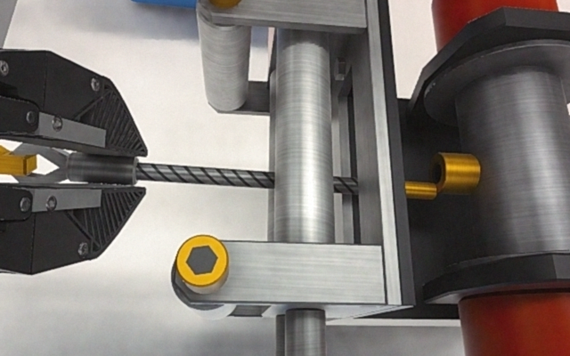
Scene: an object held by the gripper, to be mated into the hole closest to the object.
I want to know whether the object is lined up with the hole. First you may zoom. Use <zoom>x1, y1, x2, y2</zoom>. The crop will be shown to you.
<zoom>360, 120, 470, 230</zoom>
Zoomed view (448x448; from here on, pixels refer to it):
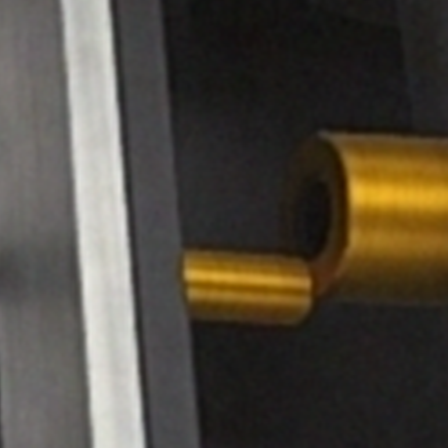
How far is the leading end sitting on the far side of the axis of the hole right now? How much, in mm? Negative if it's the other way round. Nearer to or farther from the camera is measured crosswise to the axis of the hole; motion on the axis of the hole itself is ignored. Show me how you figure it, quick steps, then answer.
Leading end at [300, 291], hole at [312, 216]
Gap along the axis ≈ 0.5 mm
Pushed straight in, it lands at [304, 291]
Its miss has a component of 5.0 px further from the camera
Scale that way ≈ 3.51 px/mm
Offset = 5.0 / 3.51 = 1.4 mm
So: 1.4
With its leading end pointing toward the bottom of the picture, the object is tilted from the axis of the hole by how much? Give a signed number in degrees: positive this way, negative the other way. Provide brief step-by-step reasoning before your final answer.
Leading end at [300, 291]
10 mm back along its center line: [222, 286]
If it were straight, that would be at [219, 288]
The difference has a component of 2.1 px toward the top of the picture
At about 8.39 px/mm, that's 2.1 / 8.39 = 0.3 mm
Its rear end leans asin(0.3 / 10) = 2° that way, so its leading end points toward the bottom of the picture
So: 2
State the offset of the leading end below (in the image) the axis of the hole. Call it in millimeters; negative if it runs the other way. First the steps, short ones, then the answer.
Leading end at [300, 291], hole at [312, 216]
Gap along the axis ≈ 0.5 mm
Pushed straight in, it lands at [304, 291]
Its miss has a component of 75.3 px toward the bottom of the picture
Scale that way ≈ 8.36 px/mm
Offset = 75.3 / 8.36 = 9.0 mm
So: 9.0
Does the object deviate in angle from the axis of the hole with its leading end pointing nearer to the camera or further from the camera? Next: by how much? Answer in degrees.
further, 4 degrees
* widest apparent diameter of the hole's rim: 78 px
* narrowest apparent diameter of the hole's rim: 33 px
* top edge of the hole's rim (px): [314, 177]
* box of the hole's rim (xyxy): [296, 177, 329, 255]
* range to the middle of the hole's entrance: 23.2 cm
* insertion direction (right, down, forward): [0.99, 0.04, 0.09]
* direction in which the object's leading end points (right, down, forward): [0.98, 0.07, 0.17]
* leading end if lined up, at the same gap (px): [308, 216]
